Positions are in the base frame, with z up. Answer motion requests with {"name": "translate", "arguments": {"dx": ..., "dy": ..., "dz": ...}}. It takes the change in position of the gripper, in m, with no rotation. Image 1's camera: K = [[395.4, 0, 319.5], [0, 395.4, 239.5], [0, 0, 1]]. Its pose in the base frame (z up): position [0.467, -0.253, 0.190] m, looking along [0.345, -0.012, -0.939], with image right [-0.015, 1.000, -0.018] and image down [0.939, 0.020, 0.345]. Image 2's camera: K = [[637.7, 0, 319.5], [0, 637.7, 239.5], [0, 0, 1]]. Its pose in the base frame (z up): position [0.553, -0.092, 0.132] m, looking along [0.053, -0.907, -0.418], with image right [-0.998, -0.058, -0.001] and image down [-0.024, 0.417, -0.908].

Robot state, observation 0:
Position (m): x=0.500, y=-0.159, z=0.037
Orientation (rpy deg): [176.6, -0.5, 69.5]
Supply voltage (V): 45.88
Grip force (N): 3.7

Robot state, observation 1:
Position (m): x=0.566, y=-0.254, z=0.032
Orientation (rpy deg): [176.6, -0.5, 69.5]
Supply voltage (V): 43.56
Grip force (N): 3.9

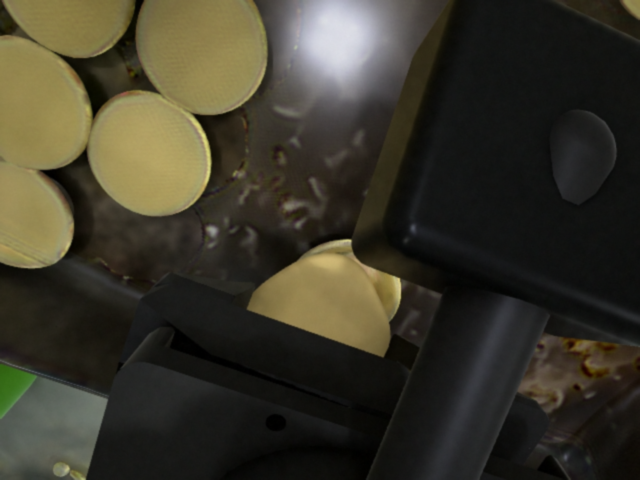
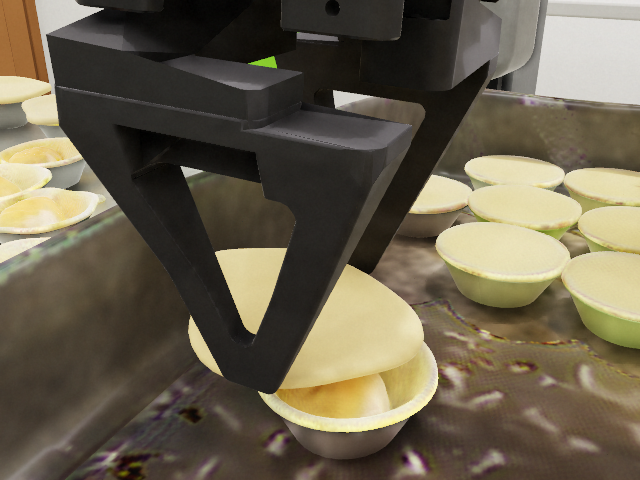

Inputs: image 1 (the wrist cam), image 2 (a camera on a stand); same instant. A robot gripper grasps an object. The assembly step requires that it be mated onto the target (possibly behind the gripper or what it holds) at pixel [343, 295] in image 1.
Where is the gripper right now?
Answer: x=0.566, y=-0.254, z=0.032
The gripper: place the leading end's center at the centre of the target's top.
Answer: {"name": "translate", "arguments": {"dx": -0.012, "dy": 0.011, "dz": -0.005}}
